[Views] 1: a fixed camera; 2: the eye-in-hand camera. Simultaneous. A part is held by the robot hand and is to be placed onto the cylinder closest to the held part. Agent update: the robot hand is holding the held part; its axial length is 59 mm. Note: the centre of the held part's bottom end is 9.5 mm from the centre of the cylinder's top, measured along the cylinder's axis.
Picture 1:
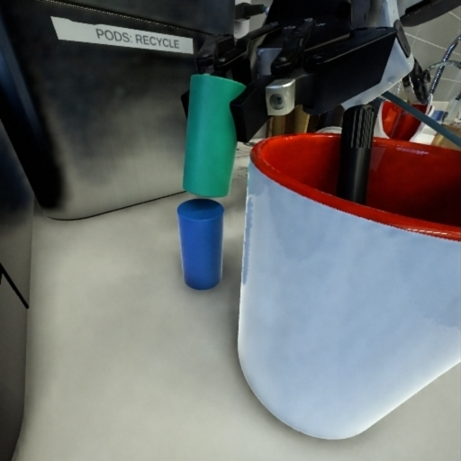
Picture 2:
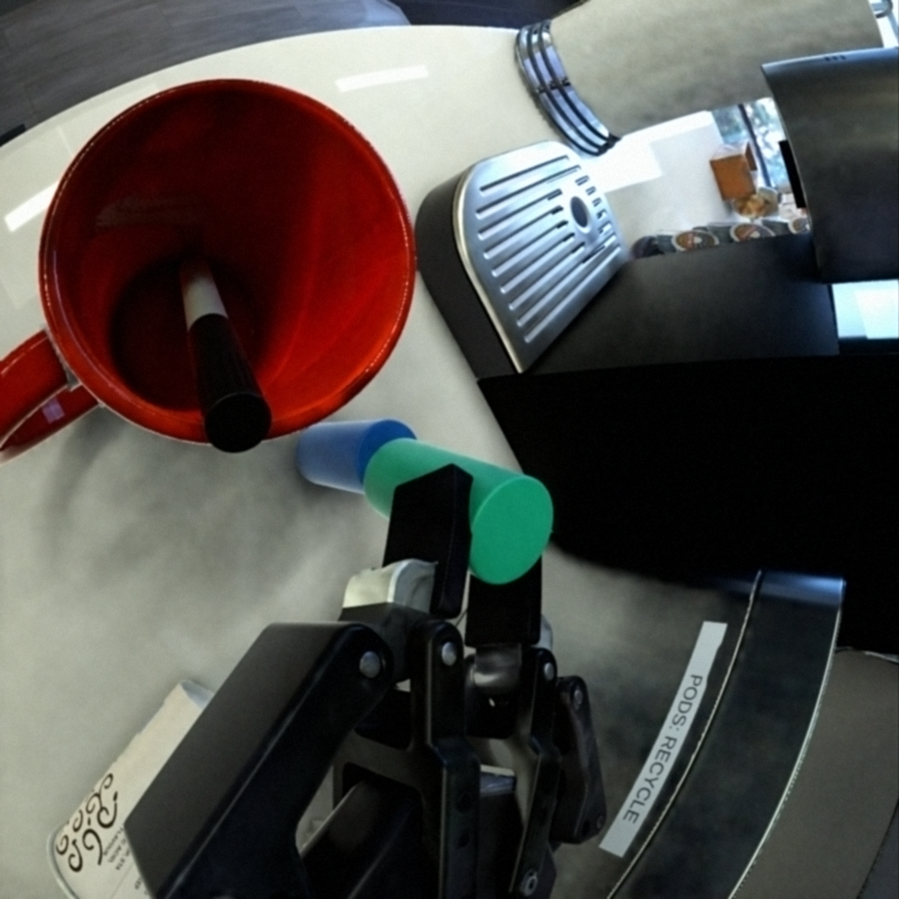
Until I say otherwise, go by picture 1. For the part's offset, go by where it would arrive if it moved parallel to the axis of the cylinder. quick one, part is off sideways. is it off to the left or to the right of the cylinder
to the right
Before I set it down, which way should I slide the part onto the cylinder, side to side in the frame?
Left
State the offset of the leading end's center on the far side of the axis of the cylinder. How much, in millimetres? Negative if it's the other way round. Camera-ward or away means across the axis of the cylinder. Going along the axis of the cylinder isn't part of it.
6
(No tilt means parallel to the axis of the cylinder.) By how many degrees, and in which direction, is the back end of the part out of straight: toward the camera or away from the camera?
8°, away from the camera
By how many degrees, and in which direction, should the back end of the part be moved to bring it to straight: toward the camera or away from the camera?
8°, toward the camera
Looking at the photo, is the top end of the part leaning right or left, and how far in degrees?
Right, 7°
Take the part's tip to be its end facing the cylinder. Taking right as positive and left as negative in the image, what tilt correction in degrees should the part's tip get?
7°
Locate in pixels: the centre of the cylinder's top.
(200, 208)
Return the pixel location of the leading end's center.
(206, 190)
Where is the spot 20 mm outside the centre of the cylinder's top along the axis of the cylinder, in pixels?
(200, 177)
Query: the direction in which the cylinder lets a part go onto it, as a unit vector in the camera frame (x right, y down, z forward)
[-0.05, 0.83, 0.55]
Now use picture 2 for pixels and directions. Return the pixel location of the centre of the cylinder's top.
(390, 459)
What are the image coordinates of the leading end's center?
(400, 478)
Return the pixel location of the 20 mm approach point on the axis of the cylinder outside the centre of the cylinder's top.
(423, 461)
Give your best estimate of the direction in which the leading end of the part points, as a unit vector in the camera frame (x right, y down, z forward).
[-0.57, -0.18, 0.80]
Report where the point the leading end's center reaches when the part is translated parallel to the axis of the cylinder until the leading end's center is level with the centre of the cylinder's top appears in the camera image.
(385, 476)
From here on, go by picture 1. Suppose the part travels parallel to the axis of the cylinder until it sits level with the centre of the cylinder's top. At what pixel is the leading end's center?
(206, 203)
